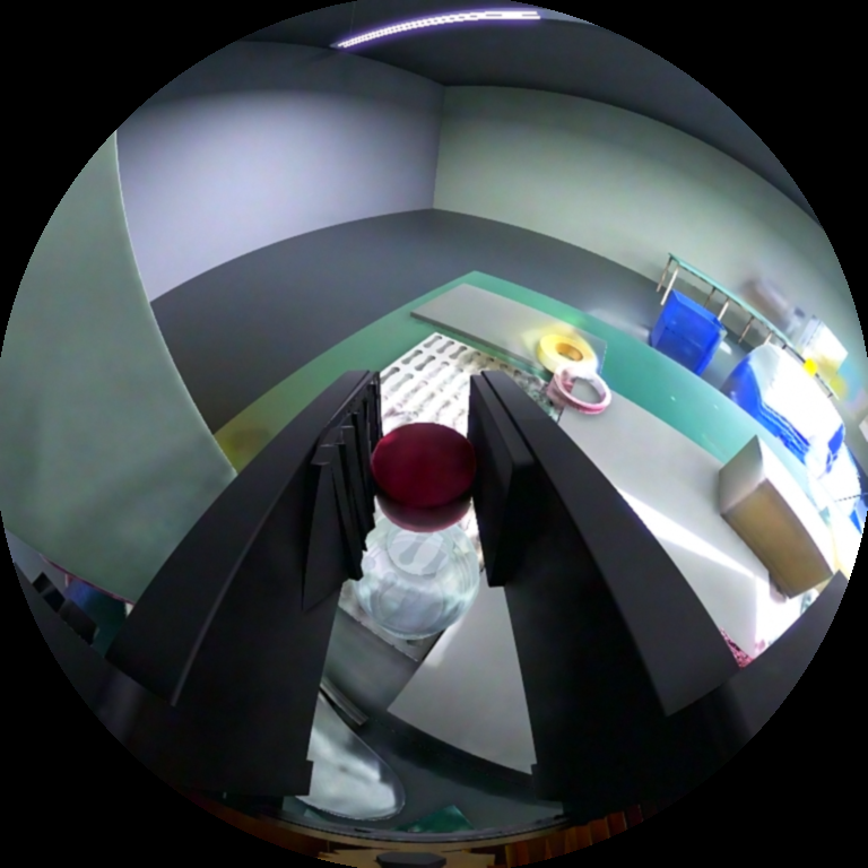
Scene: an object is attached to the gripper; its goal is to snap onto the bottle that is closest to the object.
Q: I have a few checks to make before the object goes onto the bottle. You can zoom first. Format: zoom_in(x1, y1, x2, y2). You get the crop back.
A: zoom_in(330, 410, 540, 620)
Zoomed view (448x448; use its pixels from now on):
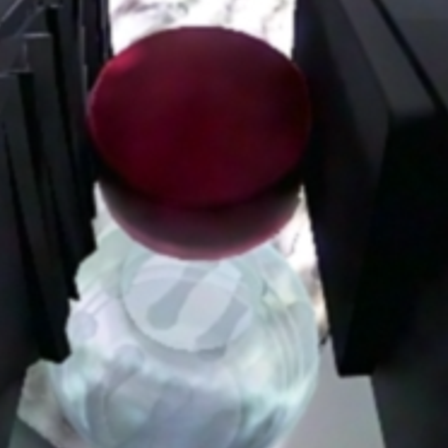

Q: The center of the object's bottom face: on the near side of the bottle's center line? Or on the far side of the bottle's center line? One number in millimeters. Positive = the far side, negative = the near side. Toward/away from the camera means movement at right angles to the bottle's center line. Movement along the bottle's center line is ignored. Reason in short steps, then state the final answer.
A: Leading end at x=200, y=171, bottle at x=192, y=283
Gap along the axis ≈ 25.8 mm
Pushed straight on, it lands at x=191, y=250
Its miss has a component of 31.9 px to the far side
Scale that way ≈ 5.86 px/mm
Offset = 31.9 / 5.86 = 5.4 mm
So: 5.4

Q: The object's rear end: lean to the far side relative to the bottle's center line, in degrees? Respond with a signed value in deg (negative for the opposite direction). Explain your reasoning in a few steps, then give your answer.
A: If it were straight, the object would be seen about 30° from end-on
It's seen about 31° from end-on
Its rear end leans 31 - 30 = 1° to the far side, so its leading end points to the near side
So: 1
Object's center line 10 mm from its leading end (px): x=200, y=125
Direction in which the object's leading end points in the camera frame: [-0.02, 0.67, 0.74]
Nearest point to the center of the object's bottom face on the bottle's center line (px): x=202, y=211
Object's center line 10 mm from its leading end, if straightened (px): x=206, y=127
